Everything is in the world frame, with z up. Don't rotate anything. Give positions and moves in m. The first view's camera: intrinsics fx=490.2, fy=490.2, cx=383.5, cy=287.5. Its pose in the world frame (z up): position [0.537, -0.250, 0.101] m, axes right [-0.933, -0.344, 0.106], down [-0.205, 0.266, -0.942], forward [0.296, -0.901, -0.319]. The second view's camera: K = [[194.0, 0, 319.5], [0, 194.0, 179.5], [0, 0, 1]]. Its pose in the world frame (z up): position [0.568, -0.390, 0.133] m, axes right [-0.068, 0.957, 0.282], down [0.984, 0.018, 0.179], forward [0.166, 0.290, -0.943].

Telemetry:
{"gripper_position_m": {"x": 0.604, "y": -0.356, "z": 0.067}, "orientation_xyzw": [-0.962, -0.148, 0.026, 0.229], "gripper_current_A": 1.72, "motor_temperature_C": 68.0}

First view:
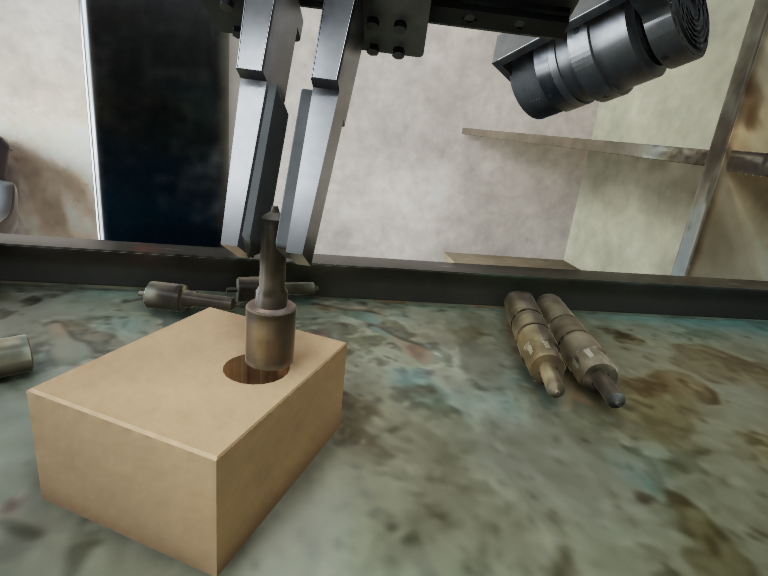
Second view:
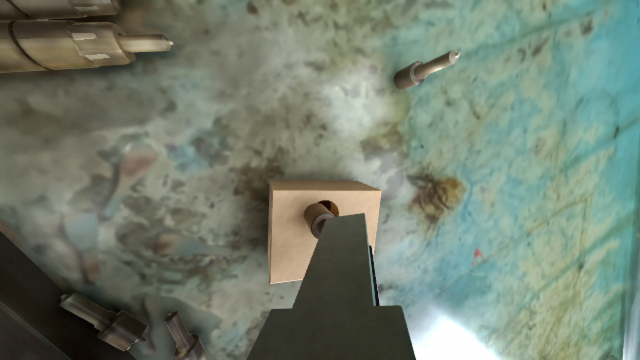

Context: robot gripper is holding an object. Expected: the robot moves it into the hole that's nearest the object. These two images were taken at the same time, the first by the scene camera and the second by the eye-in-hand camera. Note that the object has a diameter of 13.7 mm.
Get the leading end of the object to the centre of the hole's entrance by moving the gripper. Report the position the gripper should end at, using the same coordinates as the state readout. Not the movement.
{"x": 0.605, "y": -0.351, "z": 0.067}

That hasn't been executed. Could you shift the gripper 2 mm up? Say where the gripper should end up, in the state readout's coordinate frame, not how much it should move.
{"x": 0.604, "y": -0.356, "z": 0.069}
